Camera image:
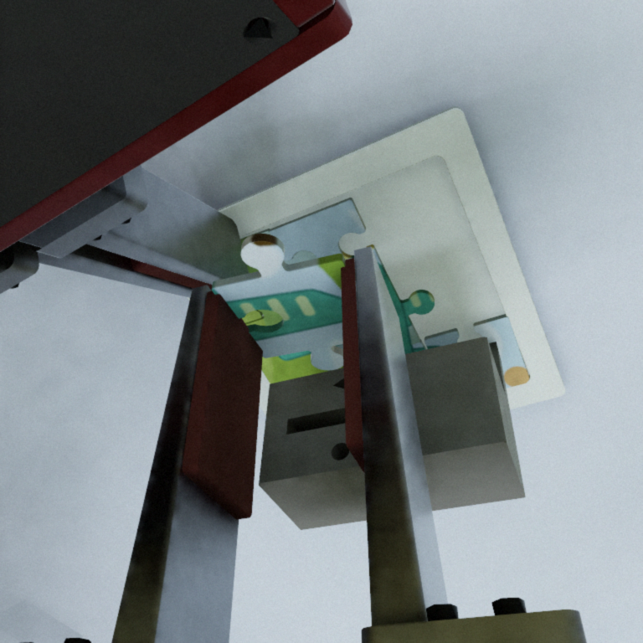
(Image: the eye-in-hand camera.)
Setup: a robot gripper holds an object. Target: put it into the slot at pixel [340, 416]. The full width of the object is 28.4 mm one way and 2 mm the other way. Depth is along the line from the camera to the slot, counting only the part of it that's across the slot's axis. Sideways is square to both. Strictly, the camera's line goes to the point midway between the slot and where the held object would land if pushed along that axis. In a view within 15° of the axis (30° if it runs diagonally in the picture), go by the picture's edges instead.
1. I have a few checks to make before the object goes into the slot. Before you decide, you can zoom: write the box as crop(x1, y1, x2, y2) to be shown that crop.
crop(180, 110, 510, 440)
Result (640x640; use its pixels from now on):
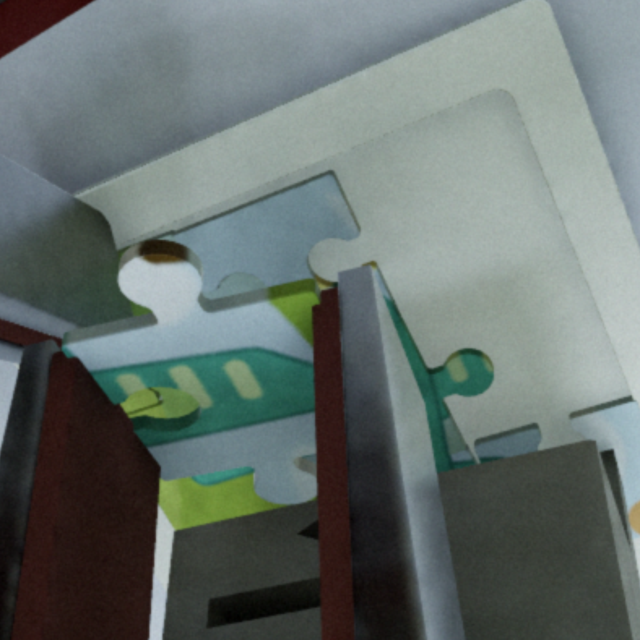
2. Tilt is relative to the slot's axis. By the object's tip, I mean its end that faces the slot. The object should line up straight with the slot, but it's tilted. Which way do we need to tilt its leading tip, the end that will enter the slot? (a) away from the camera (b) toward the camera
b
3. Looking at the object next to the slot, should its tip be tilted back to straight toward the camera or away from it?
Its tip should be tilted back toward the camera.
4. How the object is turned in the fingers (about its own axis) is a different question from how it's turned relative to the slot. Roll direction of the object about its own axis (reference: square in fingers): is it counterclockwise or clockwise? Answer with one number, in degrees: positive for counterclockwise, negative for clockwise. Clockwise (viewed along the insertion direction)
-1.3
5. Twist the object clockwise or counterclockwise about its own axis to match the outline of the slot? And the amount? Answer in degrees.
Counterclockwise, 0.8°
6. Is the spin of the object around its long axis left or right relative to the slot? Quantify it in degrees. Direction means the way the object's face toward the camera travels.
Left, 0.8°
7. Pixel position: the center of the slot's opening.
(312, 593)
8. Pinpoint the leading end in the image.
(297, 497)
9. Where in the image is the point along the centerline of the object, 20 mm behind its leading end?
(244, 411)
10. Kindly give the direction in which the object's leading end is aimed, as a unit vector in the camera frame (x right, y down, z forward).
[0.32, 0.55, 0.77]
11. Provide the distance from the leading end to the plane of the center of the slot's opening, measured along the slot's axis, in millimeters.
18.3 mm
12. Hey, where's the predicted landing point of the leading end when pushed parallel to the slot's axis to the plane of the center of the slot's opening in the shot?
(345, 575)
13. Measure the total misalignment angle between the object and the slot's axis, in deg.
7.9°
